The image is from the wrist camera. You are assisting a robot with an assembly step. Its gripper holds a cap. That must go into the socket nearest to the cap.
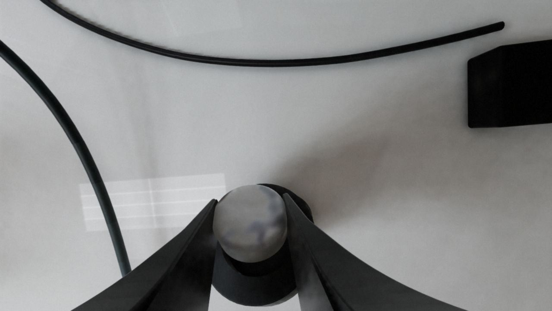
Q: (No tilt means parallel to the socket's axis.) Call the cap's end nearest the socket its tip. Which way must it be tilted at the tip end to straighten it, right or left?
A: right

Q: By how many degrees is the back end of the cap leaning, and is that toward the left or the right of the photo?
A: 7°, toward the right.

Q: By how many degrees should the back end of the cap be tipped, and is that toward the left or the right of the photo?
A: 7°, toward the left.

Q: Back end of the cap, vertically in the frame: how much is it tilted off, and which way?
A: 12°, up

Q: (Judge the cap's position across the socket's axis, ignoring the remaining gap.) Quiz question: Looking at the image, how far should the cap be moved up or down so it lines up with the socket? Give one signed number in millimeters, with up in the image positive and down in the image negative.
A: -2.1 mm

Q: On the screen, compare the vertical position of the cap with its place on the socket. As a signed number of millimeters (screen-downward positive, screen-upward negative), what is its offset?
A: -2.1 mm

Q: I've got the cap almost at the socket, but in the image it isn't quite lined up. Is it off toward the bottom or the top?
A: top
